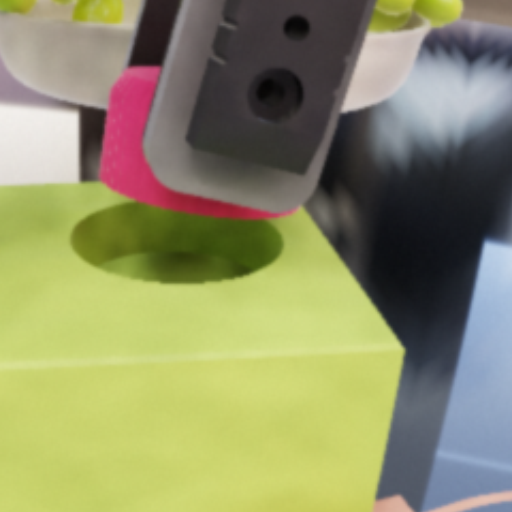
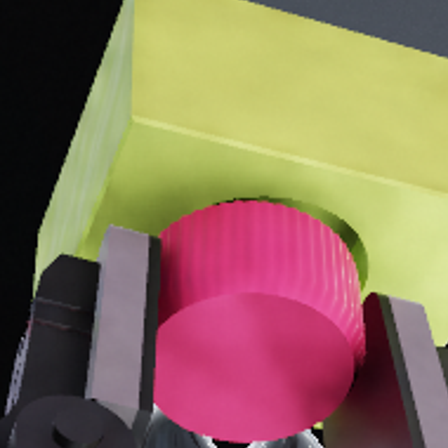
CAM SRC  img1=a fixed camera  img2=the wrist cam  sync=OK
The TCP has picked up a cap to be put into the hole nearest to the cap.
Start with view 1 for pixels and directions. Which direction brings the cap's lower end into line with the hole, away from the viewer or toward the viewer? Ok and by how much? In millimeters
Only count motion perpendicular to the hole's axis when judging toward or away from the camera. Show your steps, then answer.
View 1: leading end at [200, 187], hole at [176, 236]
View 2: leading end at [247, 288], hole at [258, 274]
Let g be the gap along the axis, d the offset away from view 1's camera, and s the offset to the right in view 1
s ≈ 3.2 mm
In view 1 it looks 7.4 mm out along the axis: 0.92 g + 0.39 d - 0.01 s = 7.4
In view 2 it looks -1.5 mm across the axis (right is positive): -0.85 d + 0.53 s = -1.5
Solving: g = 6.5 mm, d = 3.8 mm
Answer: 3.8 mm toward

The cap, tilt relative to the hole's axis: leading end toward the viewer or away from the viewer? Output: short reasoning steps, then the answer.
Leading end at [200, 187]
10 mm back along its center line: [210, 122]
If it were straight, that would be at [203, 123]
The difference has a component of 1.7 px away from the viewer
At about 1.76 px/mm, that's 1.7 / 1.76 = 1.0 mm
Its tail end leans asin(1.0 / 10) = 6° that way, so its leading end points toward the viewer
Answer: Toward

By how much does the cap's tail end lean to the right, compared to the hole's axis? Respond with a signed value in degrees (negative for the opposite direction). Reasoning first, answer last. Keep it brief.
Leading end at [200, 187]
10 mm back along its center line: [210, 122]
If it were straight, that would be at [203, 123]
The difference has a component of 7.4 px to the right
At about 6.87 px/mm, that's 7.4 / 6.87 = 1.1 mm
Its tail end leans asin(1.1 / 10) = 6° that way, so its leading end points to the left
Answer: 6
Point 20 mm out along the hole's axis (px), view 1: [181, 105]
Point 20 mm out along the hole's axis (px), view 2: [264, 388]
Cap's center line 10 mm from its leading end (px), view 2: [248, 339]
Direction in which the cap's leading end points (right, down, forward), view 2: [-0.03, -0.66, 0.75]
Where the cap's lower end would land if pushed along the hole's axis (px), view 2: [246, 253]
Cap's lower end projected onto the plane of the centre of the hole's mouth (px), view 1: [198, 227]

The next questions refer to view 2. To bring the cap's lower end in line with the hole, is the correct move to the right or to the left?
Right

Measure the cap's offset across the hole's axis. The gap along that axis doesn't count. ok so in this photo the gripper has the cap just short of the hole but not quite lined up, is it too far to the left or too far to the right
too far to the left
